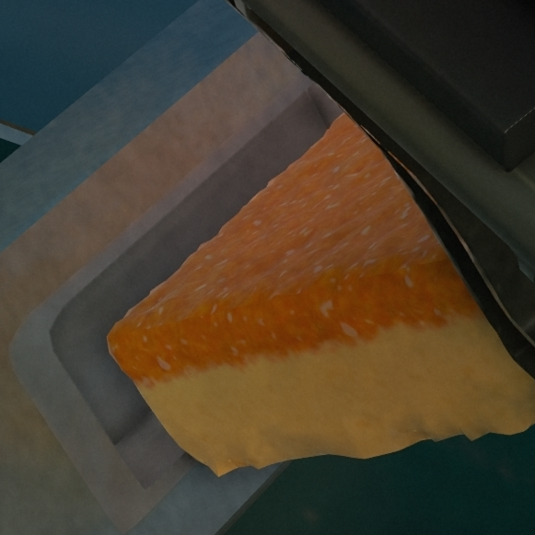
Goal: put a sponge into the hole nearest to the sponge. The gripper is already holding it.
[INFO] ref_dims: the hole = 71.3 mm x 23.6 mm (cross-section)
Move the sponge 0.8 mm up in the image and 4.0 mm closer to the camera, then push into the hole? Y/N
No. Swing the sponge's rear end 8 degrees farther from the camera, pivoting on its leading end. Then make that move, and push it straight in.
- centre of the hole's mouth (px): (264,247)
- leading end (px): (321,242)
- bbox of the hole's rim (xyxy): [39, 28, 454, 496]
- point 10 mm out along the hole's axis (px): (320,235)
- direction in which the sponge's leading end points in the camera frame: [-0.57, 0.17, 0.81]
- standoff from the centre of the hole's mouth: 5.9 mm
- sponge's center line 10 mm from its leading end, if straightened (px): (379,229)
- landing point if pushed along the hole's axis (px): (287,249)
